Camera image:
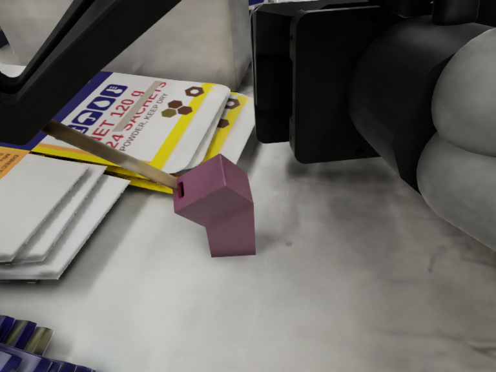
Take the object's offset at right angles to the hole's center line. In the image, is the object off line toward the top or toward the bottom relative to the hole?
Toward the top

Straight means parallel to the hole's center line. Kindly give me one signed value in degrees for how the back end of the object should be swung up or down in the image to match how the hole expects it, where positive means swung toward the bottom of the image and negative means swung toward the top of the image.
-4°

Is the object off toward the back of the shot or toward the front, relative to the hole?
Toward the back

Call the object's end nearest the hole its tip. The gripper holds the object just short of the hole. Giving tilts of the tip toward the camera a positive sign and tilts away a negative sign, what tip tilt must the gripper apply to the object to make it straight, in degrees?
-5°
